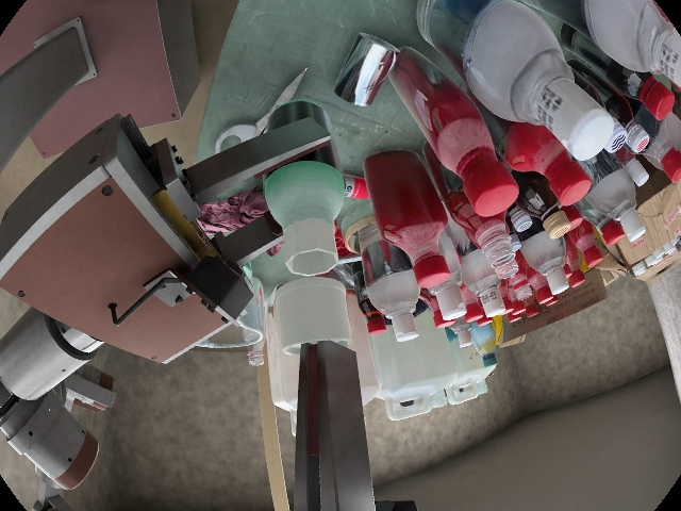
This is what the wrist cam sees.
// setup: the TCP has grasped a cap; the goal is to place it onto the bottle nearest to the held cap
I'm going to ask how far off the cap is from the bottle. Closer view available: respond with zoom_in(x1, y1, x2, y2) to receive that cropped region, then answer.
zoom_in(230, 210, 370, 350)
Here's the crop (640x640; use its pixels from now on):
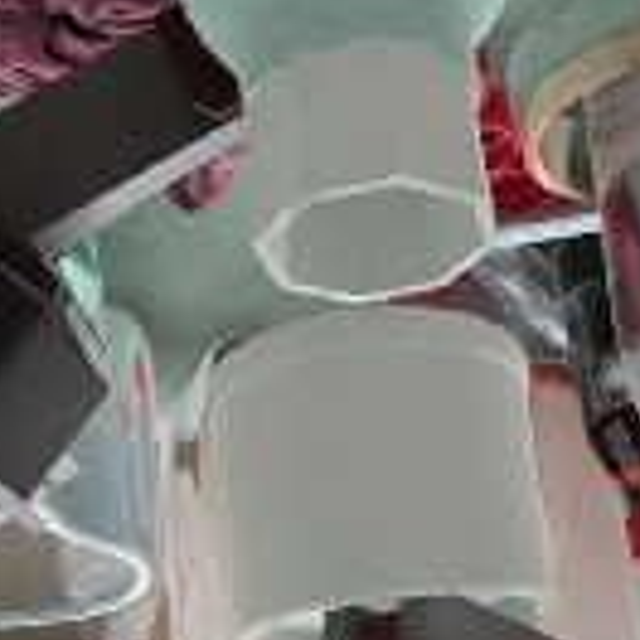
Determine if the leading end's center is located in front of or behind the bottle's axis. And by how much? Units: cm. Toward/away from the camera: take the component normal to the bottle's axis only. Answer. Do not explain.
In front, 0.01 cm
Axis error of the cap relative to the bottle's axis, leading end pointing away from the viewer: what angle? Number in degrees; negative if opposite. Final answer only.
0
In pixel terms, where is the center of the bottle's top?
(377, 245)
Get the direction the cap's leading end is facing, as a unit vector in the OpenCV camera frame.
[-0.16, -0.85, 0.50]
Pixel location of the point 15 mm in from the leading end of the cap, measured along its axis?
(383, 516)
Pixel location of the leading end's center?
(364, 370)
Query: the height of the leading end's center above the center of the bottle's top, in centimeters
1.37 cm
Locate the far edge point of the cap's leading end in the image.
(373, 426)
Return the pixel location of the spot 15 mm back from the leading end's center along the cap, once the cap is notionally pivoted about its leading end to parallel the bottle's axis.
(382, 517)
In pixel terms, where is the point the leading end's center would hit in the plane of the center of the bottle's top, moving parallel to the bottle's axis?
(351, 247)
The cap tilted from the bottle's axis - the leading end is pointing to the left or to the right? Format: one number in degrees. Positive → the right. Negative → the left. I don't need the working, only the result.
0
